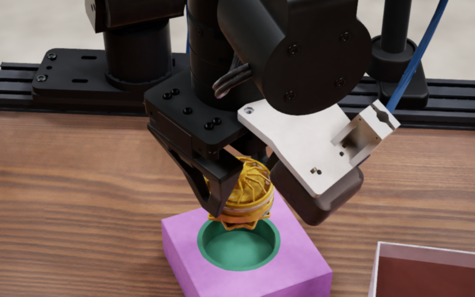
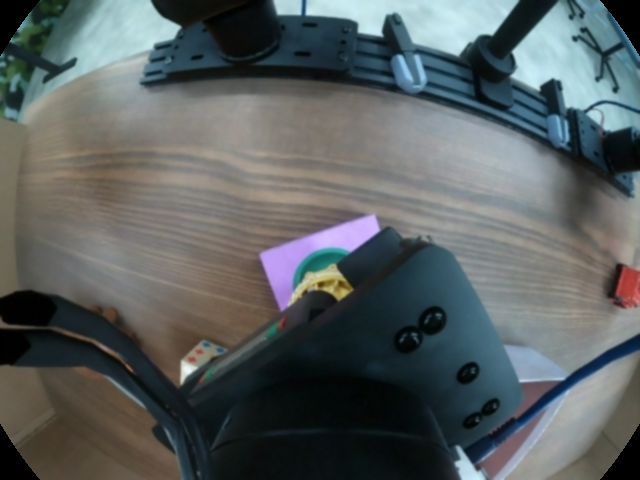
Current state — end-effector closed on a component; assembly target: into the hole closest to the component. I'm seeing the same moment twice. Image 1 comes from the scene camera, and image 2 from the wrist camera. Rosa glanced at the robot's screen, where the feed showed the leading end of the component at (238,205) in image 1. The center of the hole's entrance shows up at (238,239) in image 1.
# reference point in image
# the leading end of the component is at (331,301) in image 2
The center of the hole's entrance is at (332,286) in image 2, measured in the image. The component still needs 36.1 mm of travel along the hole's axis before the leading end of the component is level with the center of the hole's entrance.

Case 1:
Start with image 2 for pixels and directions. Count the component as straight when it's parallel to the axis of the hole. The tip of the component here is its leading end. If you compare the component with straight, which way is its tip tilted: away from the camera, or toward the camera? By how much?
Toward the camera, 3 degrees
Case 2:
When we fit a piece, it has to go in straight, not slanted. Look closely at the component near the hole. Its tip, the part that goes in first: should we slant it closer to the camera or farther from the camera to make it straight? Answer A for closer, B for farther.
B
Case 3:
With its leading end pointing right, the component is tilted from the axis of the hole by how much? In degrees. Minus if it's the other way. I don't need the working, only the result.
0
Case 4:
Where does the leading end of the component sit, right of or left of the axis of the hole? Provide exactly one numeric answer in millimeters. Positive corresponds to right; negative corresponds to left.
-0.7
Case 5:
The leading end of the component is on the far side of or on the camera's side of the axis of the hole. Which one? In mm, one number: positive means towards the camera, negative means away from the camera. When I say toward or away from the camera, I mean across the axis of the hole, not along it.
-0.3
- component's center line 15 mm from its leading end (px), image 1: (238,190)
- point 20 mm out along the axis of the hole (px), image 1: (239,220)
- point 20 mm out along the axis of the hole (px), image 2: (332,294)
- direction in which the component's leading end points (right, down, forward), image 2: [0.03, -0.13, 0.99]
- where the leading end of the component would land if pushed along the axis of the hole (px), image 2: (331,287)
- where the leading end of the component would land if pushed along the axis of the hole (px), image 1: (238,239)
